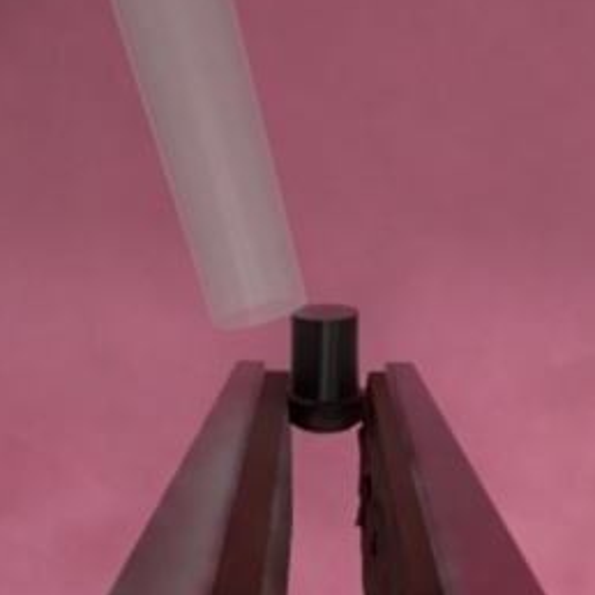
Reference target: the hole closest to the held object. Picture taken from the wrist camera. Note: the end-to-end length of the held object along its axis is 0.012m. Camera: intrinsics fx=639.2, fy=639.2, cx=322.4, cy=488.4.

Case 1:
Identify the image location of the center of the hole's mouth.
(260, 312)

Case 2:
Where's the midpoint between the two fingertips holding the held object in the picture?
(323, 450)

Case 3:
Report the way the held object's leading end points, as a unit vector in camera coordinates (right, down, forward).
[-0.01, -0.88, -0.48]

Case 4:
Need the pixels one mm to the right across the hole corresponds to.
10.0

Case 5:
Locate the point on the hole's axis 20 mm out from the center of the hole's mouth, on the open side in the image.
(308, 483)

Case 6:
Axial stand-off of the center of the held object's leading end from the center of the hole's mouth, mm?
1.5 mm

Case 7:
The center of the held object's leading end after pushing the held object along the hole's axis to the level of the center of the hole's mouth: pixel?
(321, 297)

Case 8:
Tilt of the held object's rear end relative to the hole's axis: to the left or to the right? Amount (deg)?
13° left

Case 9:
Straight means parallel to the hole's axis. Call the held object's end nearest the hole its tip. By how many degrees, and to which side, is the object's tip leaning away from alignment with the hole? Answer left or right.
13 degrees, right

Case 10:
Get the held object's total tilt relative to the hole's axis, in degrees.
13
